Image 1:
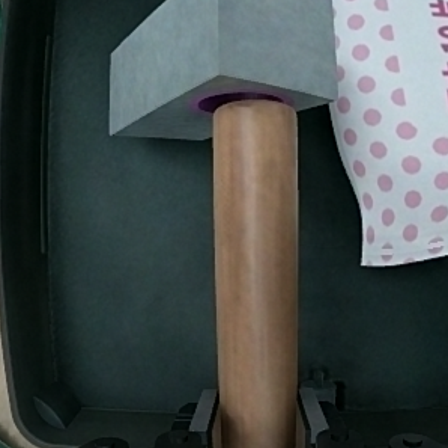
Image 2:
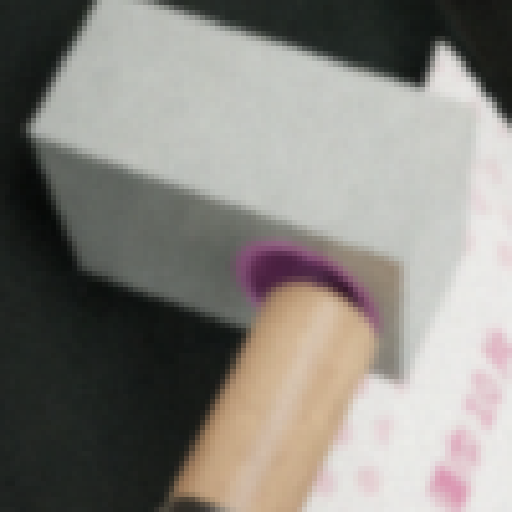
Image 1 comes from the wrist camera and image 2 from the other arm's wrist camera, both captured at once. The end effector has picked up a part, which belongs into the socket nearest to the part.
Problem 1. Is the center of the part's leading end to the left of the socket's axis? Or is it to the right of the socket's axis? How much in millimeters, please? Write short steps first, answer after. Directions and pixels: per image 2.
Leading end at [324, 319], socket at [307, 297]
Gap along the axis ≈ 2.5 mm
Pushed straight in, it lands at [329, 309]
Its miss has a component of 25.0 px right
Scale that way ≈ 4.87 px/mm
Offset = 25.0 / 4.87 = 5.1 mm
=> 5.1 mm right
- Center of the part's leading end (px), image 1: [254, 109]
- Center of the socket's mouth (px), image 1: [241, 104]
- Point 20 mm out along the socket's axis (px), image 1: [242, 166]
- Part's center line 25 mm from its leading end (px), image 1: [255, 189]
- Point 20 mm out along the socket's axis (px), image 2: [267, 379]
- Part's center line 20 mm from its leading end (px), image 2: [285, 400]
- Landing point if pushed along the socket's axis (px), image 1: [254, 101]
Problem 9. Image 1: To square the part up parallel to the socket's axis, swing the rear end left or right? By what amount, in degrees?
1° right
